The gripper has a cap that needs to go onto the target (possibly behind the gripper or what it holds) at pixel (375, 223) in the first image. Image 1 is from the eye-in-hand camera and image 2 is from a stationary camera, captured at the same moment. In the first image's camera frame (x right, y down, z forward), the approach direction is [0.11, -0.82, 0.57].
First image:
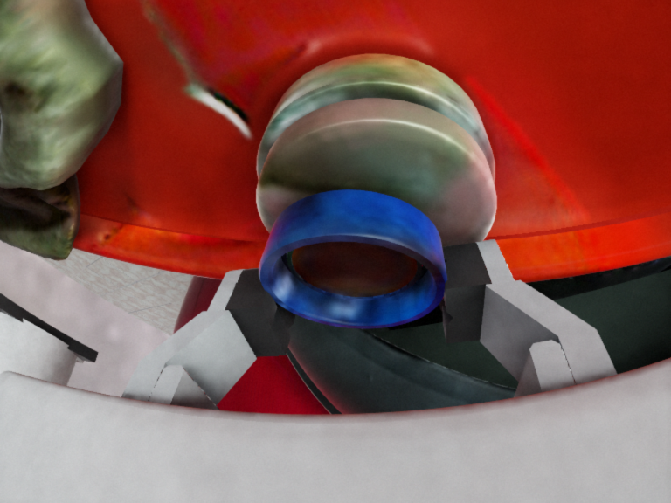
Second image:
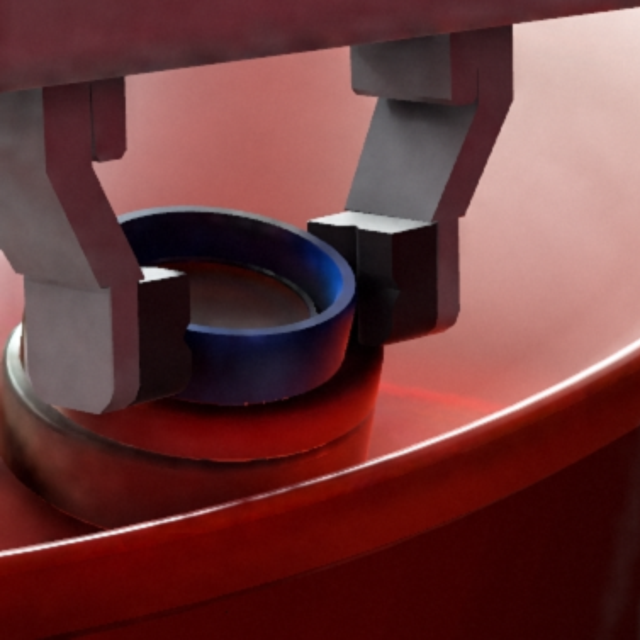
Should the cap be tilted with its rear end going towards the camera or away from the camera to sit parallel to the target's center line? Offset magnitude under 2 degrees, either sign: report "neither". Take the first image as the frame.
neither
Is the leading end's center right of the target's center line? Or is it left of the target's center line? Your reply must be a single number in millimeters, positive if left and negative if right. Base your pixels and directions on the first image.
4
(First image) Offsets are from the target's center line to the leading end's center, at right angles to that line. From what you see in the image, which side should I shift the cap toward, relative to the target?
The right
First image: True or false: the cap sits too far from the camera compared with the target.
True
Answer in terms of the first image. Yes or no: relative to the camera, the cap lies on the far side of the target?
Yes
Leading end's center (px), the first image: [355, 247]
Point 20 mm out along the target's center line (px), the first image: [370, 305]
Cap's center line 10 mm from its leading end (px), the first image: [352, 284]
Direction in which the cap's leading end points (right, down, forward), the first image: [0.10, -0.81, 0.57]
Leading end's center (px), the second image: [208, 340]
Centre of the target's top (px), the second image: [206, 321]
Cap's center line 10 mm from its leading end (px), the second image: [215, 280]
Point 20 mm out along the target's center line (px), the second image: [222, 202]
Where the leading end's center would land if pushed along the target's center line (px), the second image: [206, 349]
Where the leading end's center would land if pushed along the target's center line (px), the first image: [356, 242]
